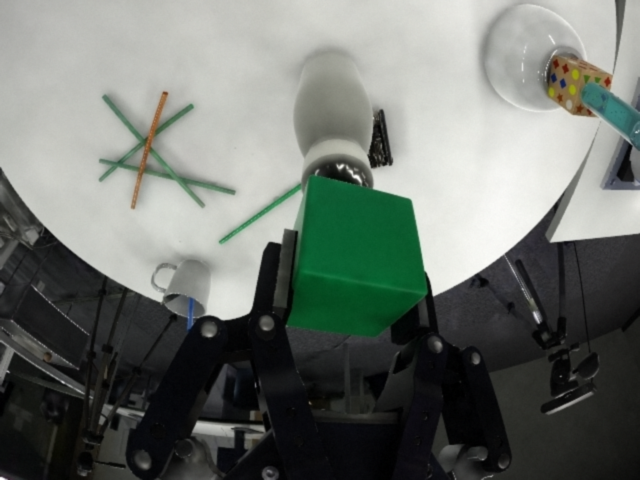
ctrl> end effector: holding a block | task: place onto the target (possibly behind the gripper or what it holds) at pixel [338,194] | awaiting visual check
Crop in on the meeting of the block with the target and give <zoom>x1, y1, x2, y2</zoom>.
<zoom>250, 120, 500, 370</zoom>
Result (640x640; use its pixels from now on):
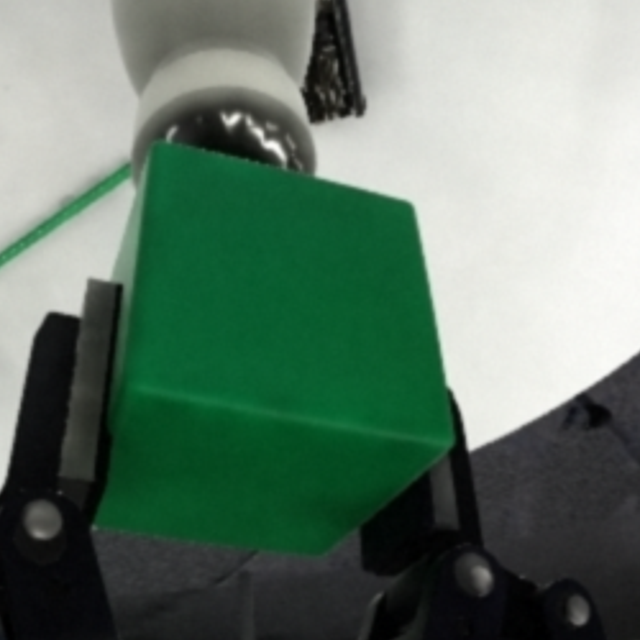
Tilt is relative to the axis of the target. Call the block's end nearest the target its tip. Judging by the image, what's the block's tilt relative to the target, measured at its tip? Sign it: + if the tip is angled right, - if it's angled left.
3°
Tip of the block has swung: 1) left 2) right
2
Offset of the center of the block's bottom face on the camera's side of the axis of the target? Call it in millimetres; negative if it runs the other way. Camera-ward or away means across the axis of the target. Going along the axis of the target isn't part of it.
2.9
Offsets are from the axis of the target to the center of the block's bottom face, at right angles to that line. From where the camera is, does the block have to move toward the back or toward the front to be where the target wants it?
back
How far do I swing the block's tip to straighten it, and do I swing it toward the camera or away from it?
6°, away from the camera
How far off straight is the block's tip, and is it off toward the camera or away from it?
6°, toward the camera
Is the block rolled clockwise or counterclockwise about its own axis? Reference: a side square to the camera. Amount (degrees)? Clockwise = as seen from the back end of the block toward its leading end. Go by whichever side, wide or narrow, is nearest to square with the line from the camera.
18° clockwise
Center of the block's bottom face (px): (247, 256)
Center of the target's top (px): (225, 191)
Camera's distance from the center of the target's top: 17.5 cm
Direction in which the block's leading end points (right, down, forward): [0.05, -0.79, 0.61]
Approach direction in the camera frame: [0.01, -0.72, 0.70]
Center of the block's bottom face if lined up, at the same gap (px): (230, 268)
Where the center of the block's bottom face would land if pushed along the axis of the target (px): (240, 179)
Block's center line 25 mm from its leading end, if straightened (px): (254, 354)
